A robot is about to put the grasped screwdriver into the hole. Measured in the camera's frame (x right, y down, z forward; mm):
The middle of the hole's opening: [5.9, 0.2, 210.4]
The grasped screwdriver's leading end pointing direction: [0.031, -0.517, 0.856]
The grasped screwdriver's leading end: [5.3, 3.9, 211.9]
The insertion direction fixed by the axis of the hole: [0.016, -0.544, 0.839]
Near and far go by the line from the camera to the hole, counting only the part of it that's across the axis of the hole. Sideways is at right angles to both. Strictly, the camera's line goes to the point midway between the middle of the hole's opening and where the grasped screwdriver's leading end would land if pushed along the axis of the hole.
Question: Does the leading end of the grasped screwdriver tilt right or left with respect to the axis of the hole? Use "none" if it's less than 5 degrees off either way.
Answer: none

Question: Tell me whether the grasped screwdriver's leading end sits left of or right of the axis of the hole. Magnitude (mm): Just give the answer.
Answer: Left, 1 mm

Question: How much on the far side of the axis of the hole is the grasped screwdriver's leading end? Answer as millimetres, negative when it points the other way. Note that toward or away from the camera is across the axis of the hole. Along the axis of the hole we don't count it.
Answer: 4

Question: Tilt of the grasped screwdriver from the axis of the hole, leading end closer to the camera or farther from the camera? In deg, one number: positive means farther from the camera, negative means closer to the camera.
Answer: 2
